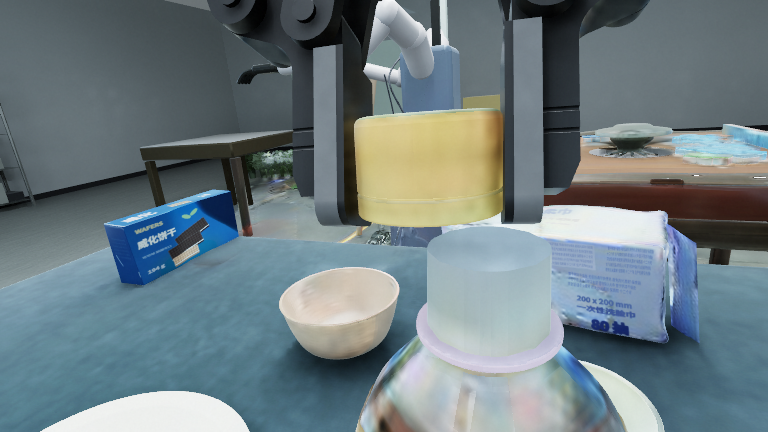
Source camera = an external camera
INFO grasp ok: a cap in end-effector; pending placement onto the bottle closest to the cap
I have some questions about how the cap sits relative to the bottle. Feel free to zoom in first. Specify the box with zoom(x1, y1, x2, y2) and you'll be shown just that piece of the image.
zoom(230, 0, 620, 390)
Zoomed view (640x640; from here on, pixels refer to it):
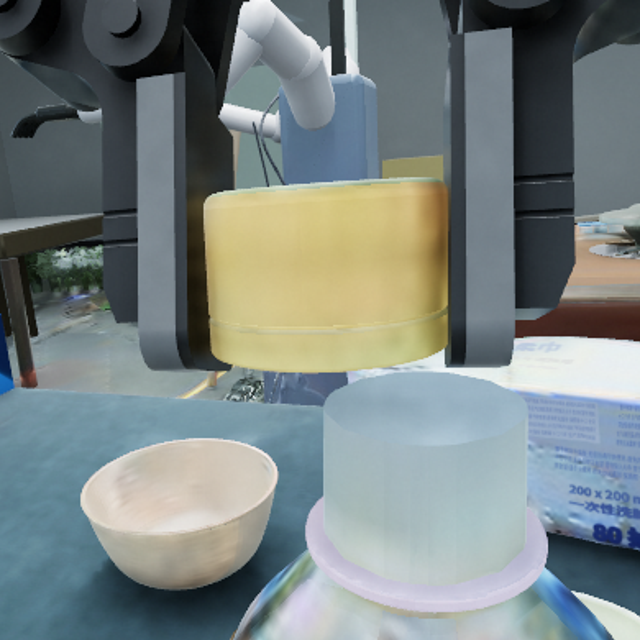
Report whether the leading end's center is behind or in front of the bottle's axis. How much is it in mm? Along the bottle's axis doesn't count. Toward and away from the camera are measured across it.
Behind, 0.1 mm
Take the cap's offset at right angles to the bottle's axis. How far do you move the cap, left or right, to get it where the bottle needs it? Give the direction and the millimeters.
12.6 mm right
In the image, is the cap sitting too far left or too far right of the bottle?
Left
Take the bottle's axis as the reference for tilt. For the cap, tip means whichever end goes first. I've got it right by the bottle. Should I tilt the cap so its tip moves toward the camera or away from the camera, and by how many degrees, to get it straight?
Tip away from the camera, 4°
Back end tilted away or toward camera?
away
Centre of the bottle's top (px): (421, 403)
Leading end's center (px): (327, 344)
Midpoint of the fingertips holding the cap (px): (326, 318)
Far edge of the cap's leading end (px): (333, 323)
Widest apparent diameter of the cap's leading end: 237 px
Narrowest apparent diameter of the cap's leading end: 50 px
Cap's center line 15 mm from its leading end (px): (323, 233)
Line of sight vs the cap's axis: 78 degrees
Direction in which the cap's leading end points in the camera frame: [0.06, 0.97, 0.22]
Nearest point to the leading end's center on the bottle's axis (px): (421, 341)
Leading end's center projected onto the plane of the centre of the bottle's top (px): (330, 404)
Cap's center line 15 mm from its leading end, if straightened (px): (321, 234)
